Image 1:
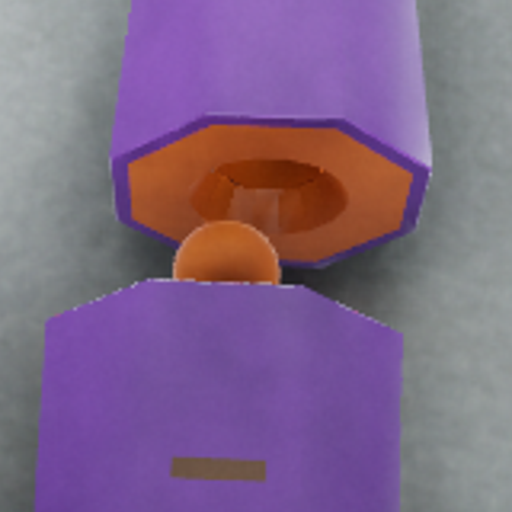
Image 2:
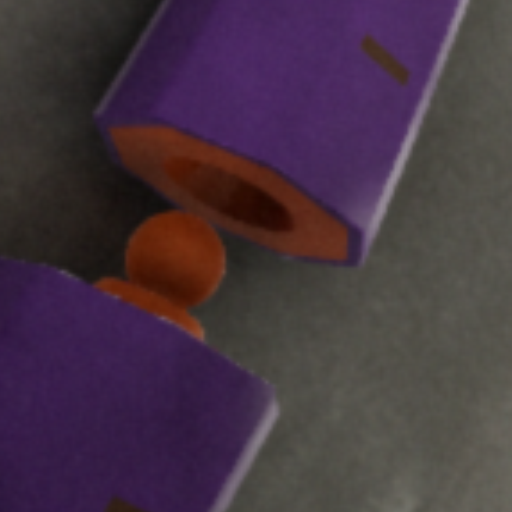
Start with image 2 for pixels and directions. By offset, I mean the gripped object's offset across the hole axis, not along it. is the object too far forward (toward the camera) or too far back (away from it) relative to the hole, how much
too far forward, 5 mm

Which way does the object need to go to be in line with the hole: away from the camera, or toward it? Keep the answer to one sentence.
It needs to go away from the camera.

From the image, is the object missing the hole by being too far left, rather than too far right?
Yes

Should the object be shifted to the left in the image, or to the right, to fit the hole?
It should be shifted to the right.

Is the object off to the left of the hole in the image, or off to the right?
It's off to the left.

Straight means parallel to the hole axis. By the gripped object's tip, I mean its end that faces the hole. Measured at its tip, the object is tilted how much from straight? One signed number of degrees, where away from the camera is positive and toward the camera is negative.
+2°

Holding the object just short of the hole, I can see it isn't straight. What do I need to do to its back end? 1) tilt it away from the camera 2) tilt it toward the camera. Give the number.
1

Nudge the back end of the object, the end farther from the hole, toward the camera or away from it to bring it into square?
Away from it
